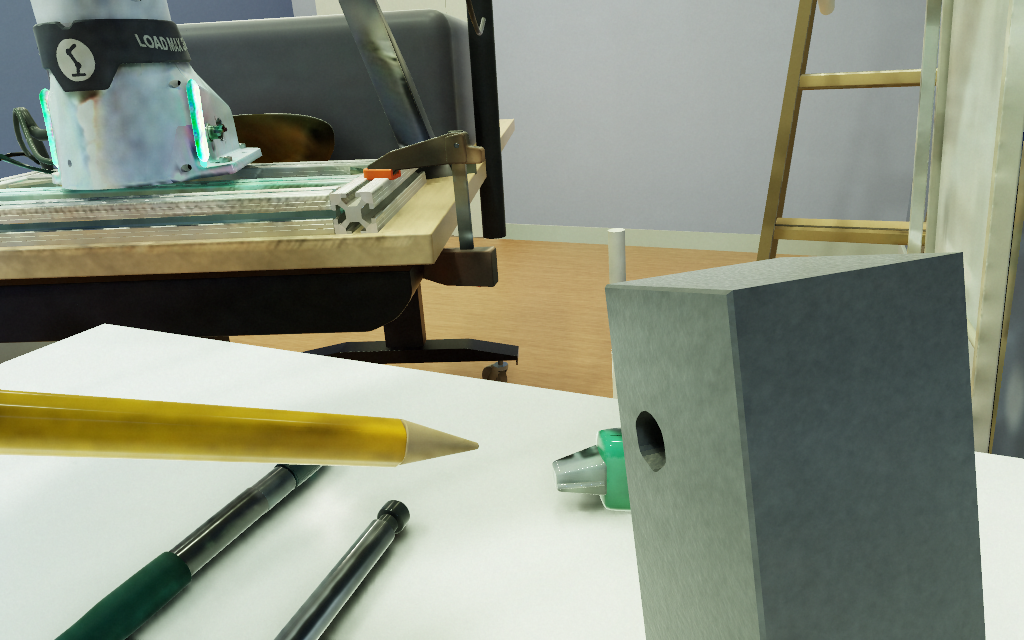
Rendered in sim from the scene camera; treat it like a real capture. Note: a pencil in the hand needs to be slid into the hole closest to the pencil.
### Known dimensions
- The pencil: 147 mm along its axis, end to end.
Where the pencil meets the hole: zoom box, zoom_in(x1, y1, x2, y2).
zoom_in(310, 50, 900, 640)
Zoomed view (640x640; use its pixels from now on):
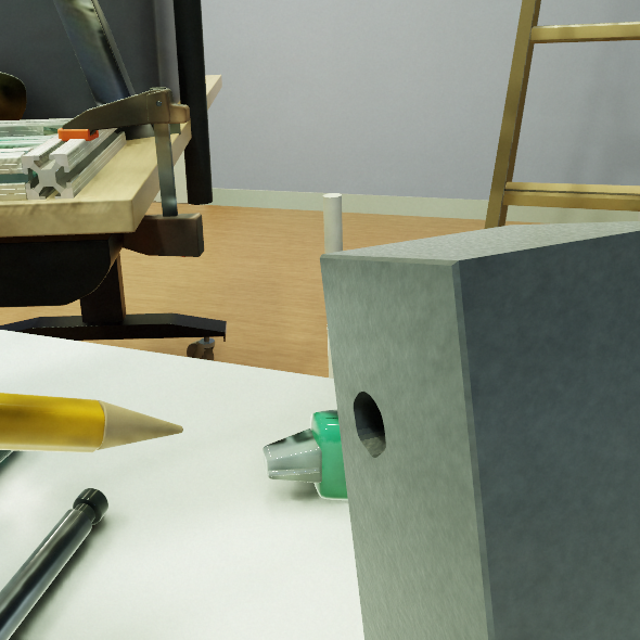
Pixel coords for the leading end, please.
[182, 429]
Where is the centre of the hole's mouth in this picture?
[368, 424]
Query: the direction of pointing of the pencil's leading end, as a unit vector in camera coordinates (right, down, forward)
[0.85, 0.14, 0.51]
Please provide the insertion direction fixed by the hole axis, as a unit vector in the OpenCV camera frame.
[0.95, -0.16, 0.26]
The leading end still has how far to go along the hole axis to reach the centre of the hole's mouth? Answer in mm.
28 mm
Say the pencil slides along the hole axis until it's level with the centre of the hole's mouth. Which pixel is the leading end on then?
[352, 394]
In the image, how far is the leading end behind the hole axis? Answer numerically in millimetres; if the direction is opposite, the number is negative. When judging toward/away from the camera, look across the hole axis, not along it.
3
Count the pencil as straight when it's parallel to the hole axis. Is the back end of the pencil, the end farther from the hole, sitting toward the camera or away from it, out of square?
Toward the camera
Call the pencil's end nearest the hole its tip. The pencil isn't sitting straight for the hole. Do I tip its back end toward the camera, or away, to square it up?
Away
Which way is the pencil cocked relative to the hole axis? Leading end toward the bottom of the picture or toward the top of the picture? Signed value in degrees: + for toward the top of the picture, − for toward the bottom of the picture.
-12
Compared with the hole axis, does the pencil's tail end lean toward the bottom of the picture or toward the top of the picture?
up
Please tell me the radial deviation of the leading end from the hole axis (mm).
6 mm
